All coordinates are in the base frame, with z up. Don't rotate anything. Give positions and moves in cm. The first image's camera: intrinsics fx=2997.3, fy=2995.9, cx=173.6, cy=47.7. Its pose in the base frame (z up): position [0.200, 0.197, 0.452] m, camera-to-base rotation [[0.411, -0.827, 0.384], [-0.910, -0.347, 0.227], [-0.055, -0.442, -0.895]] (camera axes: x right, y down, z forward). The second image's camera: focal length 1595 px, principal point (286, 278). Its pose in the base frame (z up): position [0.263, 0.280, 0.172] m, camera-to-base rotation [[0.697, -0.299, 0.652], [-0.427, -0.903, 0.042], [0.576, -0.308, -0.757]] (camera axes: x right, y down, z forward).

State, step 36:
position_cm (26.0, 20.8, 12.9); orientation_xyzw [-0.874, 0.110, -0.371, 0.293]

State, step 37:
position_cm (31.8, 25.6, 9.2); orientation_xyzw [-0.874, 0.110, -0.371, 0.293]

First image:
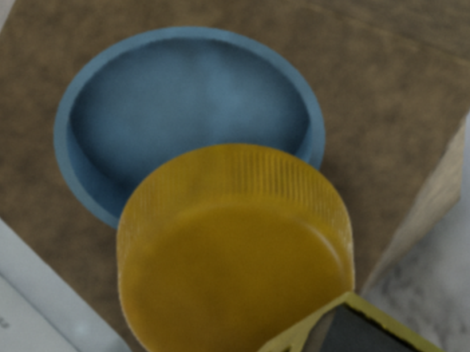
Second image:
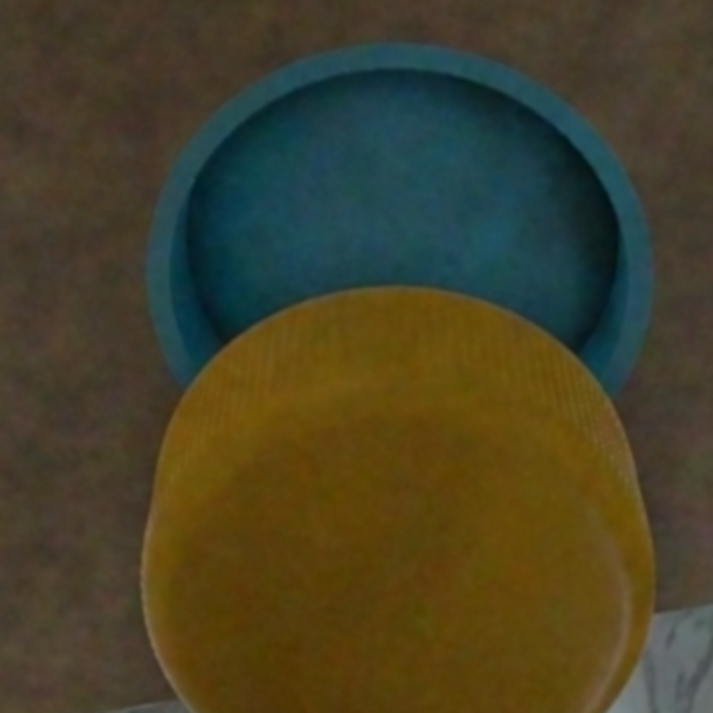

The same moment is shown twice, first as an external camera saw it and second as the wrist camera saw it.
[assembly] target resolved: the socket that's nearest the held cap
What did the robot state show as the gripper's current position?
(31.8, 25.6, 9.2)
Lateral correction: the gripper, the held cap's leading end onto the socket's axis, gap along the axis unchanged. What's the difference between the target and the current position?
(0.0, 0.6, 0.4)
